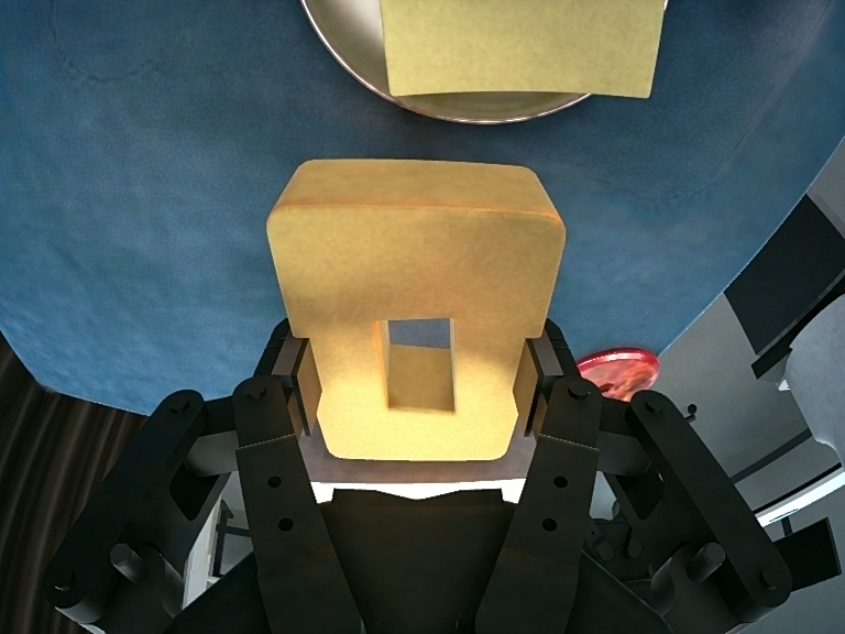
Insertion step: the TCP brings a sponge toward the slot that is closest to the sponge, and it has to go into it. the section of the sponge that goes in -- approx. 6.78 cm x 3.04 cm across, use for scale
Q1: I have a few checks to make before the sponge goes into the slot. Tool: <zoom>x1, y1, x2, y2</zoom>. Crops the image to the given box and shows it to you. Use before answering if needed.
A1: <zoom>170, 70, 680, 580</zoom>
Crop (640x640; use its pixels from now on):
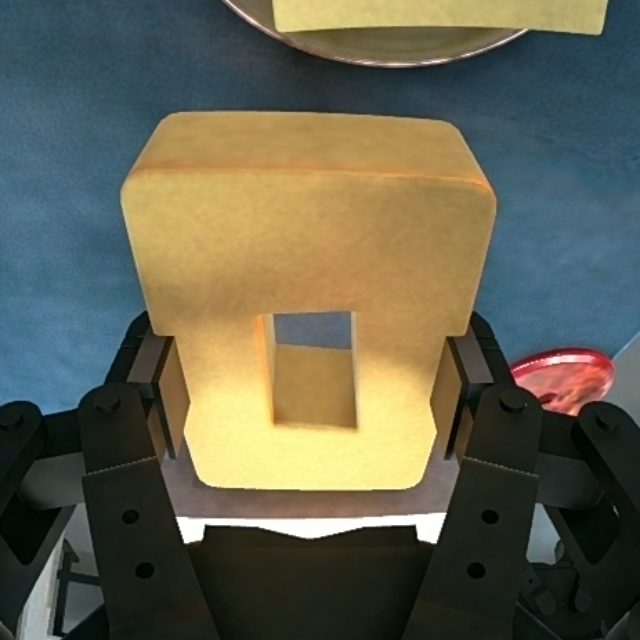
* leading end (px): (308, 450)

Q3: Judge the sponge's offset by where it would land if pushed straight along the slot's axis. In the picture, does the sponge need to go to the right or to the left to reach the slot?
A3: It needs to go to the left.

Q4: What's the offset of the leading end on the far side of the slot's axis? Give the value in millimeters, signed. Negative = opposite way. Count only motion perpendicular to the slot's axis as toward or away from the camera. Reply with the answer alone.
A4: -5.4

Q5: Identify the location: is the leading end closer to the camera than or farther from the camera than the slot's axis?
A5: closer

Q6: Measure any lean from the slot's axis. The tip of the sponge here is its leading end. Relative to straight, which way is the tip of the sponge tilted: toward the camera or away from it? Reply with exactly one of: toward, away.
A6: toward

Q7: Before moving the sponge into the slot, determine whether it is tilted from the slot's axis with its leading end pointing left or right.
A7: left

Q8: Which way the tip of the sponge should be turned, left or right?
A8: It should be turned to the right.
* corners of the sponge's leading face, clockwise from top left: (216, 410), (399, 413), (409, 491), (205, 488)
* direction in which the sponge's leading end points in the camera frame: [-0.04, 0.74, 0.67]
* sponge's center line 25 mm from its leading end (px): (310, 401)

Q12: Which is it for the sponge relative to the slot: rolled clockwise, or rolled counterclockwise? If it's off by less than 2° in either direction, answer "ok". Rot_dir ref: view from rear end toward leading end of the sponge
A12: ok
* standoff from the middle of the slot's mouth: 4.6 mm
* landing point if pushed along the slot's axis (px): (308, 456)
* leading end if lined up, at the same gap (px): (300, 436)
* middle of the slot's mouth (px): (301, 442)
